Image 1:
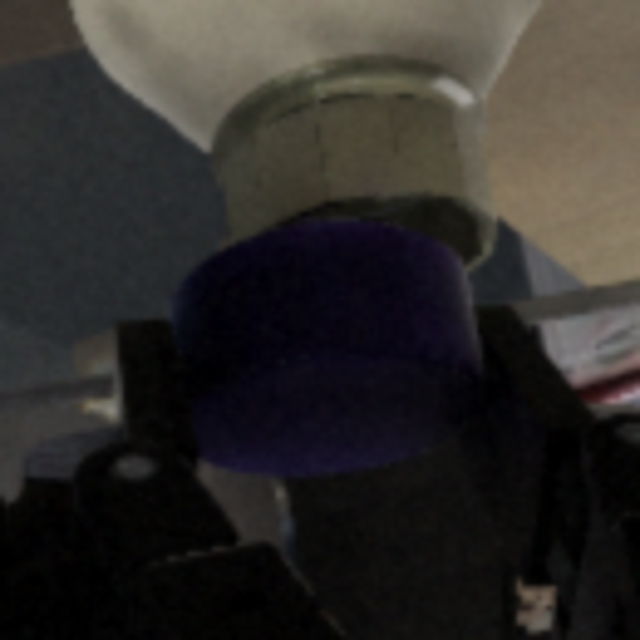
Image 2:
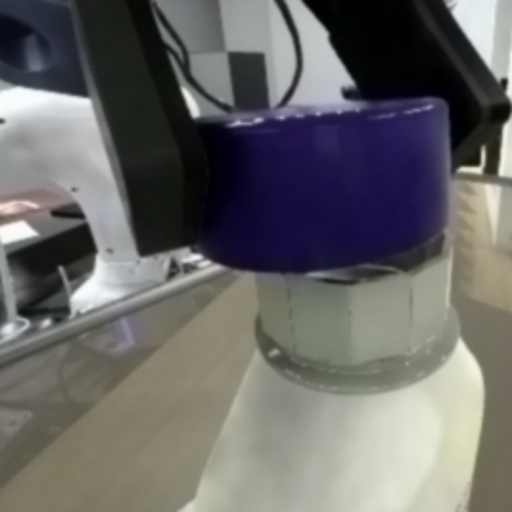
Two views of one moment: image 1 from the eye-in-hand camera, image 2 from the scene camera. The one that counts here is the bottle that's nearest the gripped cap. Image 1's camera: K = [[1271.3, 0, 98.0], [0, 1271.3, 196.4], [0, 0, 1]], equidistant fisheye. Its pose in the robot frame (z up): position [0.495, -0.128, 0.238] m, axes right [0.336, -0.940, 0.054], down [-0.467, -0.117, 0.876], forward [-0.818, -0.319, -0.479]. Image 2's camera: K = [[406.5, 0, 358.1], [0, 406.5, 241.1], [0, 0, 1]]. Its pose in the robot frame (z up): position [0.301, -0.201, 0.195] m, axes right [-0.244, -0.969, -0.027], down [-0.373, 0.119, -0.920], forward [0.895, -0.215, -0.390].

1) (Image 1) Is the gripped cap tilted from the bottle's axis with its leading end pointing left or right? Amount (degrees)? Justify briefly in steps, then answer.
Leading end at (315, 300)
10 mm back along its center line: (324, 368)
If it were straight, that would be at (325, 370)
The difference has a component of 0.2 px left
At about 7.73 px/mm, that's 0.2 / 7.73 = 0.0 mm
Its back end leans asin(0.0 / 10) = 0° that way
Answer: 0°
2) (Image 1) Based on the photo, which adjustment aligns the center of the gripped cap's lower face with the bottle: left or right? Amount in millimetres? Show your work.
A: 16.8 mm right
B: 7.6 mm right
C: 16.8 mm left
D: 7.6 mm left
Leading end at (315, 300), bottle at (366, 257)
Gap along the axis ≈ 4.9 mm
Pushed straight on, it lands at (310, 267)
Its miss has a component of 56.7 px left
Scale that way ≈ 7.45 px/mm
Offset = 56.7 / 7.45 = 7.6 mm
Answer: B
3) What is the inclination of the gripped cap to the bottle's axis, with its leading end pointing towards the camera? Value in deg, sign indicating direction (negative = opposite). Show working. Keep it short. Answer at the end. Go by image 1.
If it were straight, the gripped cap would be seen about 67° from end-on
It's seen about 63° from end-on
Its back end leans 67 - 63 = 4° towards the camera, so its leading end points away from the camera
Answer: -4
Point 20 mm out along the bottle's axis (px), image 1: (388, 398)
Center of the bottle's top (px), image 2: (352, 235)
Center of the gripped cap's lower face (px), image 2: (320, 221)
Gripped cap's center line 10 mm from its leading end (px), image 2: (313, 160)
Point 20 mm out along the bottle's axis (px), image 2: (348, 121)
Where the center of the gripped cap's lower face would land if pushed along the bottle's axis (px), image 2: (322, 248)
